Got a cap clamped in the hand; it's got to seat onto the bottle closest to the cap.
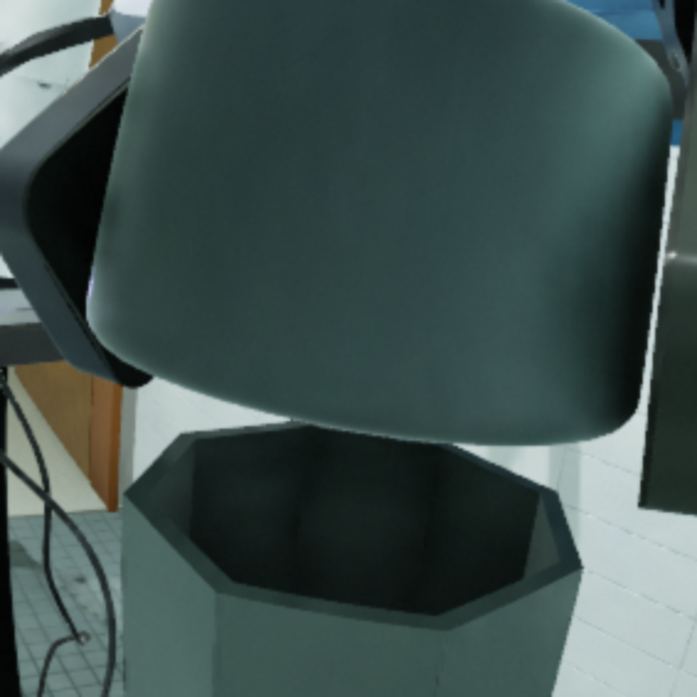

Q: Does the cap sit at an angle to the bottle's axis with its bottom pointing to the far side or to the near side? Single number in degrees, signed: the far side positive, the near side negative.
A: -10
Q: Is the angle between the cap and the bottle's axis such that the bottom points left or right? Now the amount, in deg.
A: Left, 1°
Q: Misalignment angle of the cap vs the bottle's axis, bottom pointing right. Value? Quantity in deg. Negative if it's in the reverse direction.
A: -1
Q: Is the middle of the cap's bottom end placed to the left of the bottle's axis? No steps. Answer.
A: Yes
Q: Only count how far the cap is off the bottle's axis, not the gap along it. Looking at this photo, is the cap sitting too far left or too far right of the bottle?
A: It's sitting too far left.
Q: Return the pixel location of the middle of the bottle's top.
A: (361, 501)
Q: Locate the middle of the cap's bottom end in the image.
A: (361, 390)
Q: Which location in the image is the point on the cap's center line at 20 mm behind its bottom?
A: (410, 98)
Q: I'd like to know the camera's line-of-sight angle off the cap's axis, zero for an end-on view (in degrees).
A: 81°
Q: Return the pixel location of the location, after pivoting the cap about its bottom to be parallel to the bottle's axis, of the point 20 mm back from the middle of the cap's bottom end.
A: (404, 89)
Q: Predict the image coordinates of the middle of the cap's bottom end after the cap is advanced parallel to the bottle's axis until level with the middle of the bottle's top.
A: (347, 497)
